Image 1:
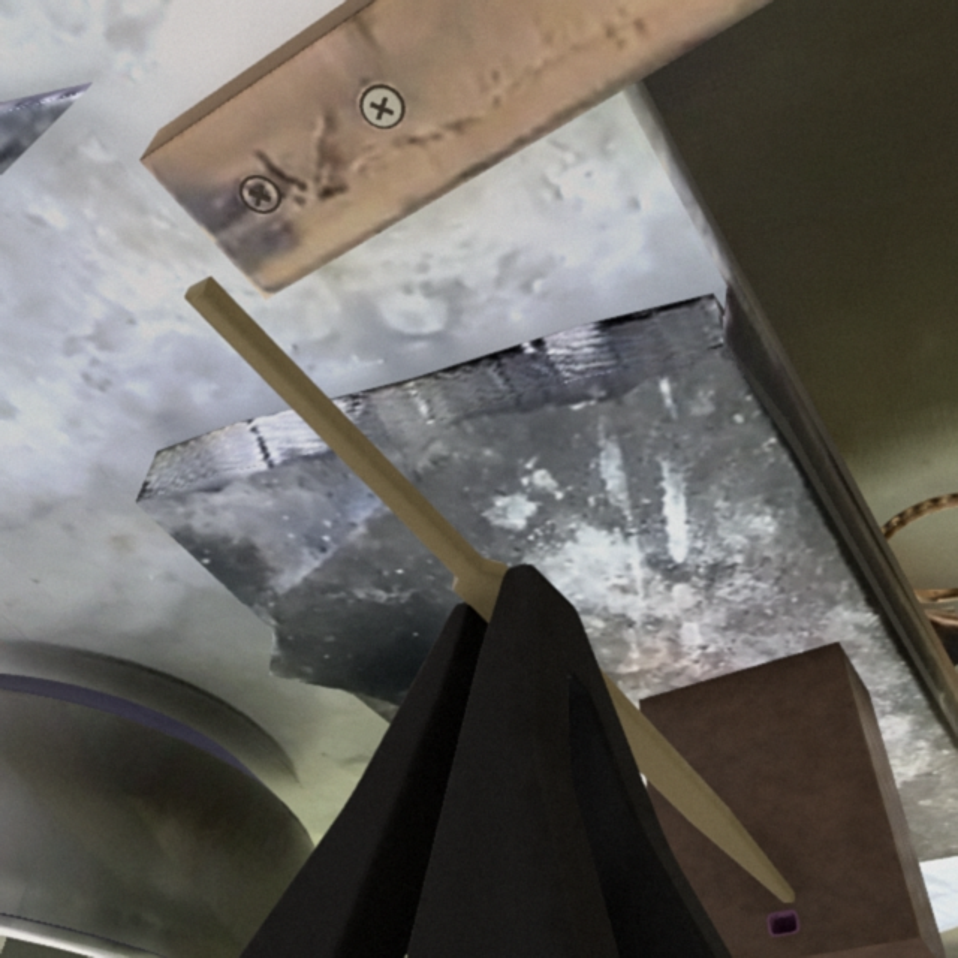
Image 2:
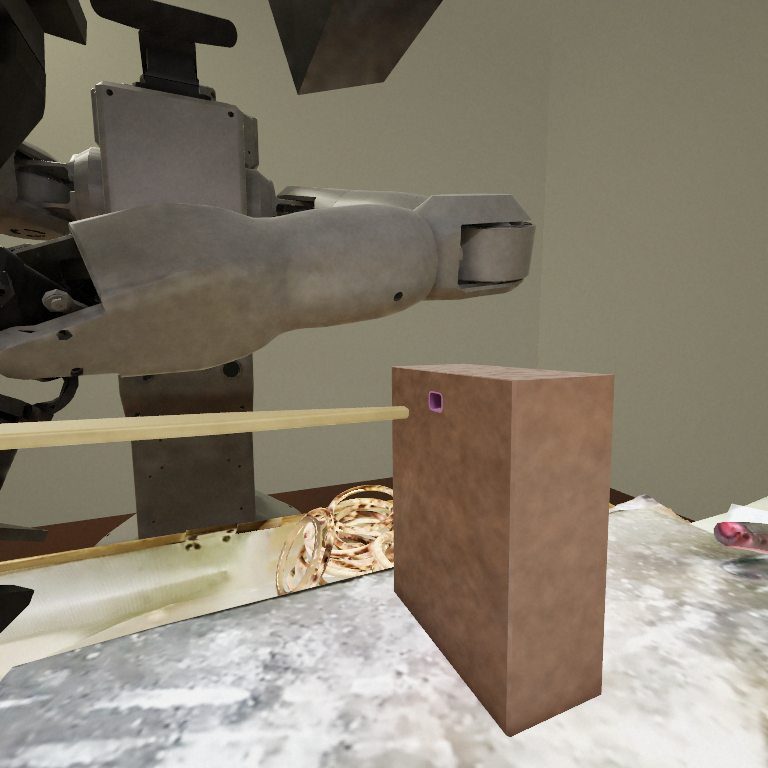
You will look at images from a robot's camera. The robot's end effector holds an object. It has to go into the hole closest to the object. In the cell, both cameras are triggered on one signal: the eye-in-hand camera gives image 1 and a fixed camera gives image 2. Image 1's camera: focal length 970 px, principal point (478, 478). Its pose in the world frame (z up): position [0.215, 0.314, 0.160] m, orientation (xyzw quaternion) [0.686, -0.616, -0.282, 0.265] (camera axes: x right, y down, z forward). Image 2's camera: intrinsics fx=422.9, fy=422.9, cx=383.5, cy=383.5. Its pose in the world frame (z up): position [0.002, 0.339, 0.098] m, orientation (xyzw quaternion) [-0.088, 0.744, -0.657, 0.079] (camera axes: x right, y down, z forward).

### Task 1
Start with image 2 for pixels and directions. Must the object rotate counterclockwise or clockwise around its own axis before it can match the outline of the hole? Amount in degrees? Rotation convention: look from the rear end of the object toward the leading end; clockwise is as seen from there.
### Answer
7° counterclockwise
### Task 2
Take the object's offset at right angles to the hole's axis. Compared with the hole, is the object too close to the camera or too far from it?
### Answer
Too far
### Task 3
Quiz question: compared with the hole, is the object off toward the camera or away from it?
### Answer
Away from it
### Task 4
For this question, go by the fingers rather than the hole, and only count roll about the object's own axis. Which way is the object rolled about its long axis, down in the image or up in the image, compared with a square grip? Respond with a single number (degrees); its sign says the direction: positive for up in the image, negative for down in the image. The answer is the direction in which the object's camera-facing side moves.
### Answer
-5
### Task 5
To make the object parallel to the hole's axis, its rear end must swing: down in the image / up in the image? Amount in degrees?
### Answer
1° down
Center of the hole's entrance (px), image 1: (783, 923)
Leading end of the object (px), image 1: (788, 896)
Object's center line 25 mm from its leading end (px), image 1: (744, 850)
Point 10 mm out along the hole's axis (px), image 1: (765, 905)
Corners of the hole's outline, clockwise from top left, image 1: (768, 915), (794, 910), (798, 930), (771, 935)
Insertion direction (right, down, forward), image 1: [0.53, 0.62, 0.58]
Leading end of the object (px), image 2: (406, 412)
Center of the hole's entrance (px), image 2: (435, 401)
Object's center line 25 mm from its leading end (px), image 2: (303, 418)
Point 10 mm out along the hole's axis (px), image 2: (397, 404)
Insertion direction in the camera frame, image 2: [0.92, -0.05, 0.39]
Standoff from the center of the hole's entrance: 5.8 mm
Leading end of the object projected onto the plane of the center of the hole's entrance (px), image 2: (427, 410)
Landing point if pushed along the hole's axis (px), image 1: (798, 906)
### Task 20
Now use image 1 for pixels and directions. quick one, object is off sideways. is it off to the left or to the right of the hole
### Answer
to the right
